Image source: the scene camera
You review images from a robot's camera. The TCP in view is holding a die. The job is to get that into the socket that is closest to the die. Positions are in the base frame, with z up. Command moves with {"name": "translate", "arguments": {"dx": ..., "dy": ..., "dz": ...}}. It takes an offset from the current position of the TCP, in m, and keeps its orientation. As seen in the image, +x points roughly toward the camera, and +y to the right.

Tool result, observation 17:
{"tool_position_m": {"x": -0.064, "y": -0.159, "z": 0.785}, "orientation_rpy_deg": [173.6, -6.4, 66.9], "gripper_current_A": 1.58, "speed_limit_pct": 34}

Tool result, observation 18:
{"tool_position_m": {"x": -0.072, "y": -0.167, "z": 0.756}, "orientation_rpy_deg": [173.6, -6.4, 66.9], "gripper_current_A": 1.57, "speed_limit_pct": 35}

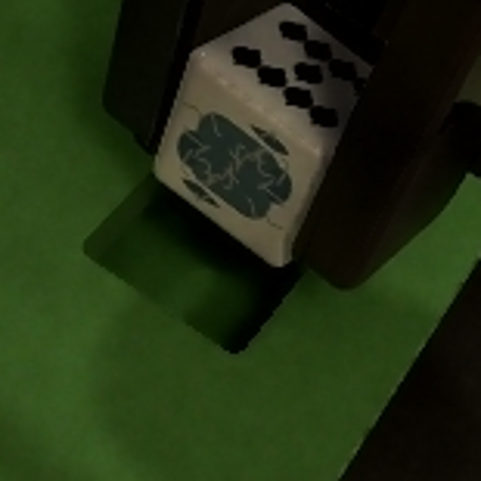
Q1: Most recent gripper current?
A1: 1.57 A
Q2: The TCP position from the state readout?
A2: {"x": -0.072, "y": -0.167, "z": 0.756}
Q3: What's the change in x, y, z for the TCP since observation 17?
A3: {"x": -0.008, "y": -0.008, "z": -0.029}
